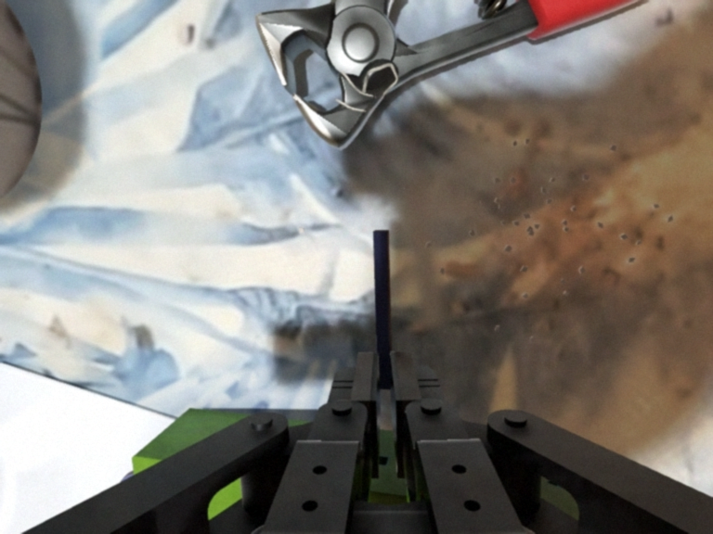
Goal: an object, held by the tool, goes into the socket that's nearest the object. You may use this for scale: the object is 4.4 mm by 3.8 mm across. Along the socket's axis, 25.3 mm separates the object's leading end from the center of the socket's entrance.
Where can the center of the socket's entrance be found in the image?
[379, 460]

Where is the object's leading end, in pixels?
[384, 387]

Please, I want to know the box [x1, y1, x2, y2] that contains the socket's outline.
[370, 455, 388, 465]

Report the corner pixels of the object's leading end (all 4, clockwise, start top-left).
[379, 384], [392, 385], [390, 390], [377, 389]

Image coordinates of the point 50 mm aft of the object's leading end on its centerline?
[380, 237]

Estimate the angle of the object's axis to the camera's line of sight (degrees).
64 degrees

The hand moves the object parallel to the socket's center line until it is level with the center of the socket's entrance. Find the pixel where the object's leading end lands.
[385, 455]

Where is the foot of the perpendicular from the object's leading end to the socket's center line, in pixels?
[378, 391]

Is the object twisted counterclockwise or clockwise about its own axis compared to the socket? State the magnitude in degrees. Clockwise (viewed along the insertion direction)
Can't tell exactly from this view: somewhere between 10 degrees clockwise and 20 degrees counterclockwise. I'd look again from closer, or from another side.

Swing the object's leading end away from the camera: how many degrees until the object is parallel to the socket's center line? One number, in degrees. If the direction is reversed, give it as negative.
1

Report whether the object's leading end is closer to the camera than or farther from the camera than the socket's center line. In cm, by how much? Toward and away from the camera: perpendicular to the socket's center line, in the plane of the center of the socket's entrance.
Farther, 0.26 cm

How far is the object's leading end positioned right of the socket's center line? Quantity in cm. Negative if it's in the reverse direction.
0.21

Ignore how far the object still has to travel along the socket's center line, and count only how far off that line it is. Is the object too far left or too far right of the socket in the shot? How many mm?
Right, 2.1 mm

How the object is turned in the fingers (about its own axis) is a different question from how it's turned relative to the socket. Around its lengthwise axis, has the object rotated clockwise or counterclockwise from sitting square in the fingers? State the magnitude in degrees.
Can't tell exactly from this view: somewhere between 19 degrees clockwise and 10 degrees counterclockwise. A closer look or another angle would help.

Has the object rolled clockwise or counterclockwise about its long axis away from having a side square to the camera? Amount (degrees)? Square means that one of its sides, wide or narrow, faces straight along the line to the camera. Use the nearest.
Can't tell exactly from this view: probably between 36 degrees clockwise and 7 degrees clockwise. A closer look or another angle would help.
